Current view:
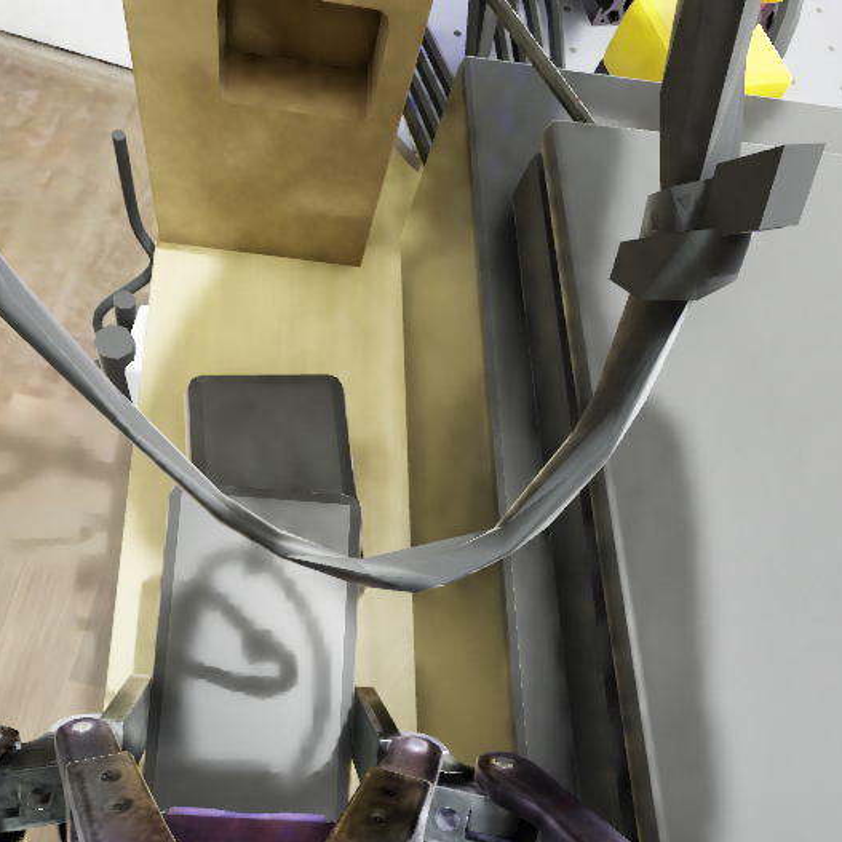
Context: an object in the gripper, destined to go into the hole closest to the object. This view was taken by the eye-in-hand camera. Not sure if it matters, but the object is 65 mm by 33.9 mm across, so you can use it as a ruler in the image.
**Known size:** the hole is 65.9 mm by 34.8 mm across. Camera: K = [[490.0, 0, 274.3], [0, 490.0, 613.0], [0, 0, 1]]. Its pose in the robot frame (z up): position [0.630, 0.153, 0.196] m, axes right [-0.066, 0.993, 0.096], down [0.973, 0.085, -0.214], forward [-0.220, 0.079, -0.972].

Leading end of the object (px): x=266, y=501
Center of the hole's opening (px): x=299, y=59
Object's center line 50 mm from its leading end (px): x=256, y=640
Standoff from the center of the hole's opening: 184.3 mm
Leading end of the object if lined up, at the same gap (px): x=268, y=475
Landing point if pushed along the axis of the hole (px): x=295, y=117
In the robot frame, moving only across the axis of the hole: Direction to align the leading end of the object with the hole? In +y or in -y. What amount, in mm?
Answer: -y, 0.8 mm
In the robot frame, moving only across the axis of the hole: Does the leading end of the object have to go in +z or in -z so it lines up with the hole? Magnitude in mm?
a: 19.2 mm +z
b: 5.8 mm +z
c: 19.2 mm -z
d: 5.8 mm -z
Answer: a
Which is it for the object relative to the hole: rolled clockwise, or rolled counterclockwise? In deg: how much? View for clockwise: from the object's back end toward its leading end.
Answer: Counterclockwise, 2°
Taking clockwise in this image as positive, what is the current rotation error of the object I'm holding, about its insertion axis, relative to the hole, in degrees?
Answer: -2°
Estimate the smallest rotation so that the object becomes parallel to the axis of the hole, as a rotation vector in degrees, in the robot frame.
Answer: [0, -5, -1]
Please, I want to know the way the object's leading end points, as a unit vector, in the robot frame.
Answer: [-1.00, -0.01, 0.09]
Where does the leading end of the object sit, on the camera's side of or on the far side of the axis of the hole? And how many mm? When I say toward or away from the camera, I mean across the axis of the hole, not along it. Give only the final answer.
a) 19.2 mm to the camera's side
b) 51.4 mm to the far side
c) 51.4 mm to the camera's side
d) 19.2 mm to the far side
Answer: d
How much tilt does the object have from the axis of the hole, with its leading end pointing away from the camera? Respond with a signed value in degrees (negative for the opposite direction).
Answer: -5
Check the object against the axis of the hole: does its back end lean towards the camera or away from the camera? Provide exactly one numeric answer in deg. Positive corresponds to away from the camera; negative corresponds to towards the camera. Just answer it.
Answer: 5
